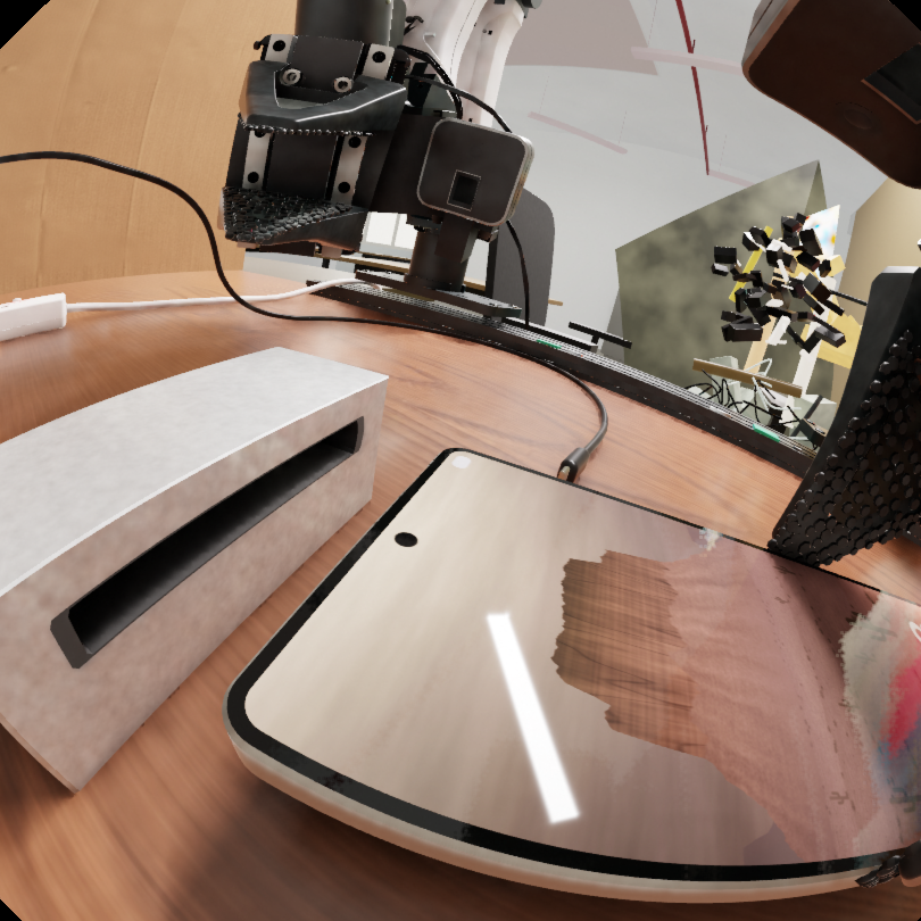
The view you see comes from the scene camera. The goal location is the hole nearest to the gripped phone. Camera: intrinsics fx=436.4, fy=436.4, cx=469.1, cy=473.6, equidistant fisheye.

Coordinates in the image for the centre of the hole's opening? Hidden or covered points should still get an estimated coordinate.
x=251, y=505

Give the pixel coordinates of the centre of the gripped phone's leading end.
x=366, y=545

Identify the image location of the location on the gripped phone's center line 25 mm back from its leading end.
x=515, y=601

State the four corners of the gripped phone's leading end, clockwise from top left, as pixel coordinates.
x=445, y=444, x=438, y=476, x=225, y=735, x=209, y=699

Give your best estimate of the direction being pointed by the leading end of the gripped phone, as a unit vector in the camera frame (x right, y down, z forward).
[-0.94, -0.31, 0.16]

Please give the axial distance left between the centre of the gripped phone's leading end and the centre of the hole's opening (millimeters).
24

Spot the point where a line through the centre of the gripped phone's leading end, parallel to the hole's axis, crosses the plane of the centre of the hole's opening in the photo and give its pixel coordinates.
x=251, y=494

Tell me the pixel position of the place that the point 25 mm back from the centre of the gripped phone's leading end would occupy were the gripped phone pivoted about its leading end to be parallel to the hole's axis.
x=515, y=602

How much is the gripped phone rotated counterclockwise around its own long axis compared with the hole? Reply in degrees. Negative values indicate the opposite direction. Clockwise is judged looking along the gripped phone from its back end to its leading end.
0.3

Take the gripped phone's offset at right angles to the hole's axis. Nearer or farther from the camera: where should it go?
farther

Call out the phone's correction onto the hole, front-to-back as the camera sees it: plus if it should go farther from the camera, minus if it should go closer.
+1 mm

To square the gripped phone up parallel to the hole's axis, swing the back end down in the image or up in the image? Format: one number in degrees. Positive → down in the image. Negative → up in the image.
0.7

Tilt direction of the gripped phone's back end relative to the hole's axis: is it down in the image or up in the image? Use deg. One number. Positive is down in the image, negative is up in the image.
-0.7
